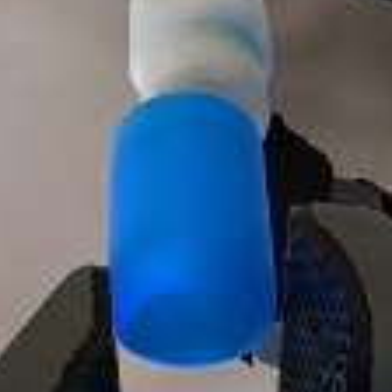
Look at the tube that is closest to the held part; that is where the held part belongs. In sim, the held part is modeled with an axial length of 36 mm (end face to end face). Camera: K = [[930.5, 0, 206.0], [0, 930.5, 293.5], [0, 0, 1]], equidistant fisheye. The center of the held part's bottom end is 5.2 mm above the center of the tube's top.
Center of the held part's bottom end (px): (186, 147)
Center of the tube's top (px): (205, 124)
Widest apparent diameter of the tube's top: 131 px
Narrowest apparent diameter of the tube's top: 100 px
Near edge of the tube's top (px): (203, 71)
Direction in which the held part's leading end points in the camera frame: [-0.04, -0.80, 0.60]
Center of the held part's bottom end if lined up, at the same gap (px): (207, 144)
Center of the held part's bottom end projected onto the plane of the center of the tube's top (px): (185, 127)
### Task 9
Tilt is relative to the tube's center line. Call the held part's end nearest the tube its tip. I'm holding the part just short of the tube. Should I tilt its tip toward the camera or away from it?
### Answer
Away from the camera.
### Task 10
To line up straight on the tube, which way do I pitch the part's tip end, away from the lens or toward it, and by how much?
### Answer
Away from the lens, 2.9°
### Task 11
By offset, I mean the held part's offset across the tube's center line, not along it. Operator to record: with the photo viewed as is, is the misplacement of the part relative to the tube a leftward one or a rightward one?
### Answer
Leftward
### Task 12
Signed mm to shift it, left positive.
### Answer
-3 mm
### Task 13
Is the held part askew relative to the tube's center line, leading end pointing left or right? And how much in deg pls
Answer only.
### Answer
Right, 0.7 degrees
